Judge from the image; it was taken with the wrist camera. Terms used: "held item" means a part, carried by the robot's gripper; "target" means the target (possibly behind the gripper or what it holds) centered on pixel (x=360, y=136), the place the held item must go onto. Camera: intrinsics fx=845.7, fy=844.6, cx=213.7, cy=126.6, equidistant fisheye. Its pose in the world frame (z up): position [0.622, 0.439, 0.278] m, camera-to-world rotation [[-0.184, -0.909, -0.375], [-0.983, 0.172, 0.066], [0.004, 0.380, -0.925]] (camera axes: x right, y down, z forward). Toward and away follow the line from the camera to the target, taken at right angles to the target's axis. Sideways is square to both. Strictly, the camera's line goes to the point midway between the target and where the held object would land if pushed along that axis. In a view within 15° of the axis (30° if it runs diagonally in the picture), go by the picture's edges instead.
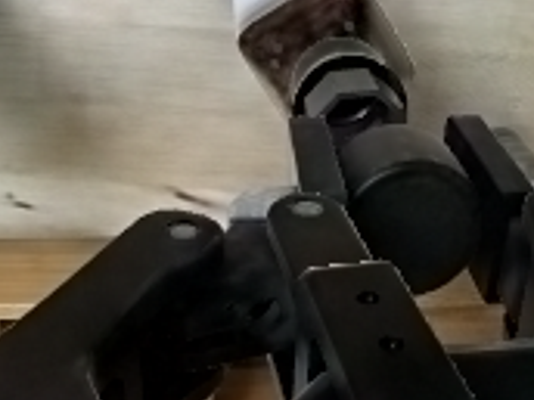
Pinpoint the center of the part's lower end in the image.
(392, 188)
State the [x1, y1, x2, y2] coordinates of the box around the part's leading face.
[324, 123, 459, 248]
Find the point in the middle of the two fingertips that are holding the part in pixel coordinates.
(380, 159)
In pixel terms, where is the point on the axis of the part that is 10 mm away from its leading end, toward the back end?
(402, 212)
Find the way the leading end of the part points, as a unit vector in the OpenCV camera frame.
[0.00, -0.37, 0.93]
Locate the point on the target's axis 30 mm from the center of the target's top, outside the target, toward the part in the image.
(387, 202)
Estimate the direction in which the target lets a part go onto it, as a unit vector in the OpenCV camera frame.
[0.00, -0.38, 0.92]
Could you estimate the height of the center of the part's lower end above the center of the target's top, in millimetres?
19.7
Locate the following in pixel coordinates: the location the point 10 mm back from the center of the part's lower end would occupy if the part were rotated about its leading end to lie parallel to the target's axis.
(402, 212)
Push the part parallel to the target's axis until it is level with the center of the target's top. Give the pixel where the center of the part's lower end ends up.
(374, 147)
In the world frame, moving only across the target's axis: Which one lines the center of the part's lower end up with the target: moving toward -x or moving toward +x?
+x
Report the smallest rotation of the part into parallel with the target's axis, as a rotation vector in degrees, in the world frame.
[0, 0, 0]
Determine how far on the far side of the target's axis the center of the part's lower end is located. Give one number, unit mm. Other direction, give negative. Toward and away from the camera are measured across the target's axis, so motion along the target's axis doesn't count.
3.5
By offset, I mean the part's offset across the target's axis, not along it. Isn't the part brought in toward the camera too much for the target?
No
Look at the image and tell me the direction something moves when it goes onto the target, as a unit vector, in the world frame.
[0.00, 0.00, -1.00]
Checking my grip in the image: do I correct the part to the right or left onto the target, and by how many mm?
Left, 1.8 mm
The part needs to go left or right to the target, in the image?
Left
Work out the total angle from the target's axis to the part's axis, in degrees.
0.4
